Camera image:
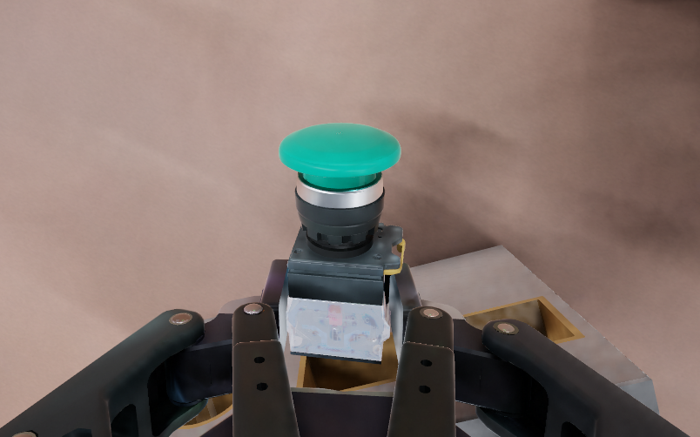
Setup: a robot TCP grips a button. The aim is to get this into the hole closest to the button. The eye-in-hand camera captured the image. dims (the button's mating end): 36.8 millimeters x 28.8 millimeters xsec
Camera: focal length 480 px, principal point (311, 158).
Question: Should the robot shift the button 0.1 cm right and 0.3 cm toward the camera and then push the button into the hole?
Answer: Not yet. That move goes the wrong way. Tilt the button's rear end 12.8° left and 17.2° away from the camera, pivoting on its leading end. Roll it 8.7° counterclockwise, as seen from its rear end. Shift the button 0.1 cm right and 0.3 cm away from the camera. Then guide it straight in.
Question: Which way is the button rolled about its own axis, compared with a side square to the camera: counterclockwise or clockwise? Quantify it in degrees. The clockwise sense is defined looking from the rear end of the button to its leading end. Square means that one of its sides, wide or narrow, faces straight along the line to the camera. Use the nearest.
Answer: clockwise, 6.4°
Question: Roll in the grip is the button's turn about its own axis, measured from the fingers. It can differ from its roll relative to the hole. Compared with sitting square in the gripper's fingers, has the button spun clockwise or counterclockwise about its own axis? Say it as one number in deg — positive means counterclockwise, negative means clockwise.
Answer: -6.8
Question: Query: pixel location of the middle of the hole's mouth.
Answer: (351, 364)
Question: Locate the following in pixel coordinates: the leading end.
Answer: (339, 333)
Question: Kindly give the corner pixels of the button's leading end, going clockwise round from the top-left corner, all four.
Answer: (304, 304), (383, 312), (381, 367), (290, 357)
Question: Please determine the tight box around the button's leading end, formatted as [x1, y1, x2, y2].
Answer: [290, 304, 383, 367]
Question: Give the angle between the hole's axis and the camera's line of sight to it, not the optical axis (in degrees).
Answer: 60.5°
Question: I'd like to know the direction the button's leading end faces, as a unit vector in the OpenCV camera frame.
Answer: [0.02, 0.93, 0.38]
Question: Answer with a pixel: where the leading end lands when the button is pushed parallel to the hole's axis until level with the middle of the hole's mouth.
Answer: (350, 368)
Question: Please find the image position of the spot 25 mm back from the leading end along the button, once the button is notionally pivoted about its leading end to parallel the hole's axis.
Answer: (321, 271)
